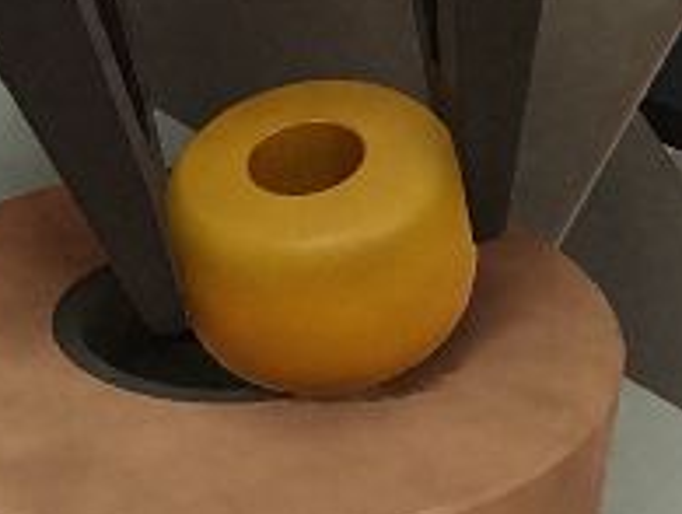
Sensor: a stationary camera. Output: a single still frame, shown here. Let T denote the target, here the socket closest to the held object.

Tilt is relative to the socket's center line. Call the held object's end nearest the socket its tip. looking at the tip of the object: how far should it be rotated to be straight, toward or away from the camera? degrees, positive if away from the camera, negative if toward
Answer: -14°
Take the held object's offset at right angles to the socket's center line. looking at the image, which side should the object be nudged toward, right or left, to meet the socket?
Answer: left
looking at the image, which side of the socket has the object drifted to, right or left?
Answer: right
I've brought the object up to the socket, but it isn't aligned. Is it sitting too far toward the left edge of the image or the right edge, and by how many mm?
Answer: The right edge, 11 mm
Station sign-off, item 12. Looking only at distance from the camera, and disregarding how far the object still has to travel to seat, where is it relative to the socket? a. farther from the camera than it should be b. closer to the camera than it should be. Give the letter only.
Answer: b
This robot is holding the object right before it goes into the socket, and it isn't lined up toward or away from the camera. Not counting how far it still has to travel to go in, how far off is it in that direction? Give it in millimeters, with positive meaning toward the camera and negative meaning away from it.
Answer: +5 mm
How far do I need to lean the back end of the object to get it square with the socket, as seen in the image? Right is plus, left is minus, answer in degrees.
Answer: 10°
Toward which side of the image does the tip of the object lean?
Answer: Right
